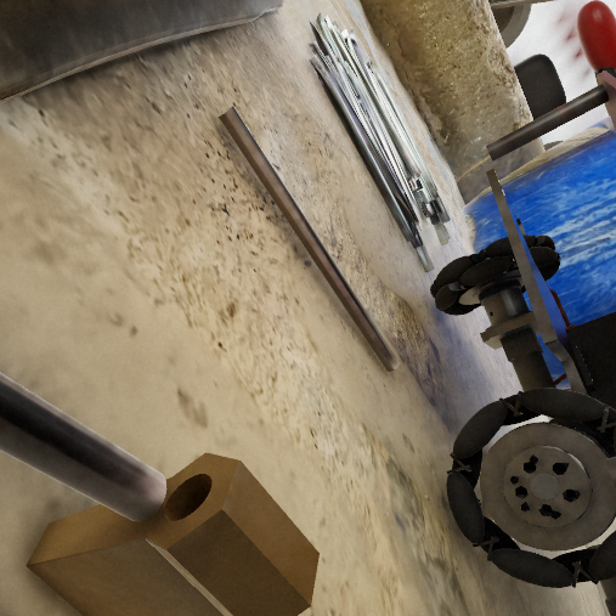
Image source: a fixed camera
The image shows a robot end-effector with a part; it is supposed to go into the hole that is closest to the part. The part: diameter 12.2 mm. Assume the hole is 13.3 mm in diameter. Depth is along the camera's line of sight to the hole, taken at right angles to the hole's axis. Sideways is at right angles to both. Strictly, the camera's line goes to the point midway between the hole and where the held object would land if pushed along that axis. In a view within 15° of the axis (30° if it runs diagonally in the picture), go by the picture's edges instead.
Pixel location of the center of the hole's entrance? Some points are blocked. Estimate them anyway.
(187, 496)

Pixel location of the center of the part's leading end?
(148, 497)

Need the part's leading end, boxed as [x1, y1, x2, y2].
[129, 473, 169, 523]

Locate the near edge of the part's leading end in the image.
(161, 509)

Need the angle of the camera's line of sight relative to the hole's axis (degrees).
61.0°

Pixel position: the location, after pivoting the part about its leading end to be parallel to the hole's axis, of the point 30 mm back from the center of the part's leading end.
(59, 406)

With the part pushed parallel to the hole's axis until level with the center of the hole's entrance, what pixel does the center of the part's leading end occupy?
(158, 507)

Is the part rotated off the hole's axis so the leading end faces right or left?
Right

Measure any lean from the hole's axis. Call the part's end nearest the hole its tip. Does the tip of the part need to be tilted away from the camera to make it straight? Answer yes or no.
no

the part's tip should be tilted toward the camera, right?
yes

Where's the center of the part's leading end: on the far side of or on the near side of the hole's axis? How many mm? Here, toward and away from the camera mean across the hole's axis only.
Far side, 6.5 mm

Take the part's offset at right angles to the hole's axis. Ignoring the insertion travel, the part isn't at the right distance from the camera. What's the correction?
Bring it closer to the camera.
